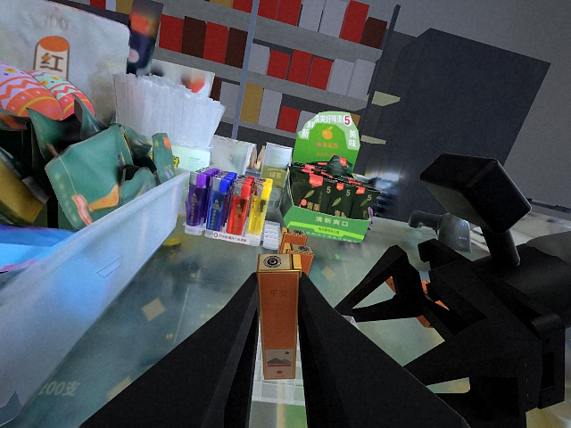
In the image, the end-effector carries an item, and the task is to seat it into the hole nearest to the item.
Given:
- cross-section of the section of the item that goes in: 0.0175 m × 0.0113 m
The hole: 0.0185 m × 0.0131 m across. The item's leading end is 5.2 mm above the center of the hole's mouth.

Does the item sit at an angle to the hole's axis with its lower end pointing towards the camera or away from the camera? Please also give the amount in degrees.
Away, 17°
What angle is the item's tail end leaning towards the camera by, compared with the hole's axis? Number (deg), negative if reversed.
17
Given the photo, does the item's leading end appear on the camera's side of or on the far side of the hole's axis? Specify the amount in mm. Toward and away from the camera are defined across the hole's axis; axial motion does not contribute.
Camera's side, 2.1 mm
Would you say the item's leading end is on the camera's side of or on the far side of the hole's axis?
Camera's side
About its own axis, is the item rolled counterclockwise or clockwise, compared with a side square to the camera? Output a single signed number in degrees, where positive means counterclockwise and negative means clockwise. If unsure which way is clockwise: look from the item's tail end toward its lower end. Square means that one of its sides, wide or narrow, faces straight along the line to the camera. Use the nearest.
0
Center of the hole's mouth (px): (278, 373)
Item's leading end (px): (279, 369)
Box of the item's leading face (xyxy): [263, 359, 295, 380]
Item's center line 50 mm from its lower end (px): (278, 311)
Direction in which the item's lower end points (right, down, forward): [-0.01, 0.86, 0.51]
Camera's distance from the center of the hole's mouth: 17.6 cm
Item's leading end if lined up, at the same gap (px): (279, 366)
